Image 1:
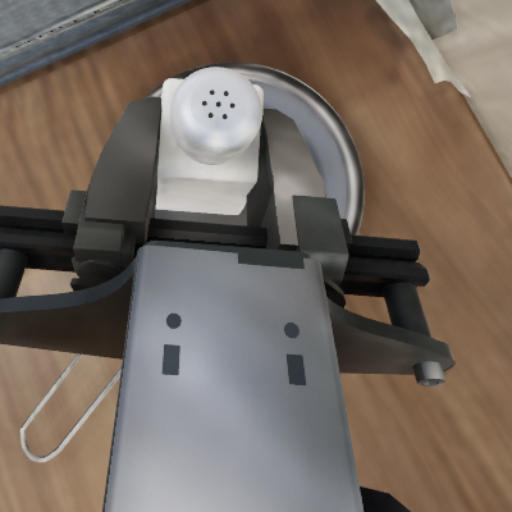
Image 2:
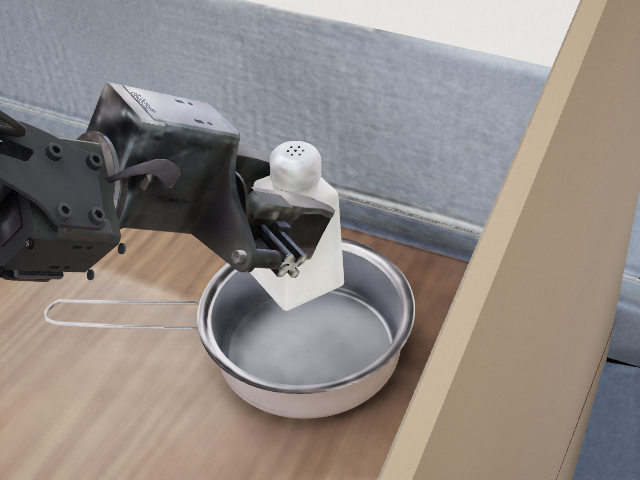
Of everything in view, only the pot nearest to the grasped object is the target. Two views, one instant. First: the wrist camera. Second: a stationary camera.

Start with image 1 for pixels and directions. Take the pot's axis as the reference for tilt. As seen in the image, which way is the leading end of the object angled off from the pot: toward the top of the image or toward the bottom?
bottom
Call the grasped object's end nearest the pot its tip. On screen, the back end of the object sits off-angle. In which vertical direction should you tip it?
Down
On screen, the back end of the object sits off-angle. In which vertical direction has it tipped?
Up
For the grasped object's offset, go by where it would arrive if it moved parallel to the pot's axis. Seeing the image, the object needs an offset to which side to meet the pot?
The right
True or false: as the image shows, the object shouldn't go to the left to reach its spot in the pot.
True
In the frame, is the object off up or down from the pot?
up
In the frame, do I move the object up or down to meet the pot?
down
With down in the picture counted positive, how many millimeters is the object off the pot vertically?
-5.8 mm
